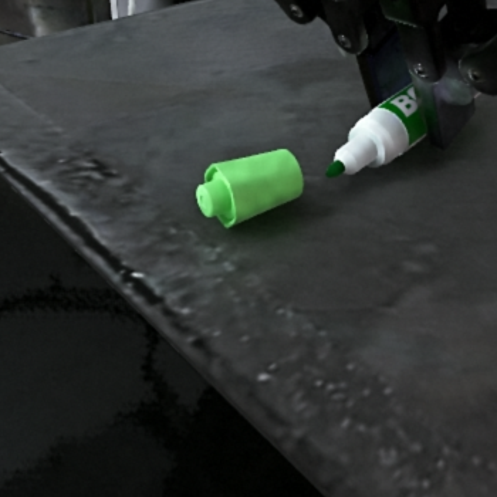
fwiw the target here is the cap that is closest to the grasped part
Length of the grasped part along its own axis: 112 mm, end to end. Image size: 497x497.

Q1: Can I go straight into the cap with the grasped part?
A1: No. Swing the grasped part's rear end 14° down in the image and 5° toward the camera, pivoting on its leading end. Move the grasped part 4.3 mm up in the image. Then push it straight in.
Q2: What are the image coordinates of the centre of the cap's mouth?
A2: [289, 173]
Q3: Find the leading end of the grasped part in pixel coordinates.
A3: [327, 175]
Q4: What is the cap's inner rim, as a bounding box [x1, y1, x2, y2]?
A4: [276, 151, 302, 195]
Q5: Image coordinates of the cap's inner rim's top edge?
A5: [281, 151]
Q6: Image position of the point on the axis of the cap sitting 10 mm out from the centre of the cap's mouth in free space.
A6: [316, 164]
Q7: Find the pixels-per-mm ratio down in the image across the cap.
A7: 3.4
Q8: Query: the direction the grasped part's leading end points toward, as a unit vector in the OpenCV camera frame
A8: [-0.68, 0.45, -0.58]
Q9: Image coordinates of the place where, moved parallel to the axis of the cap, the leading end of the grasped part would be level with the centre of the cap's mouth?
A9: [294, 186]
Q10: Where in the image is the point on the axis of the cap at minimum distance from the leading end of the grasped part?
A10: [322, 162]
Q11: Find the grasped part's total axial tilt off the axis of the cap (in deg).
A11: 14°
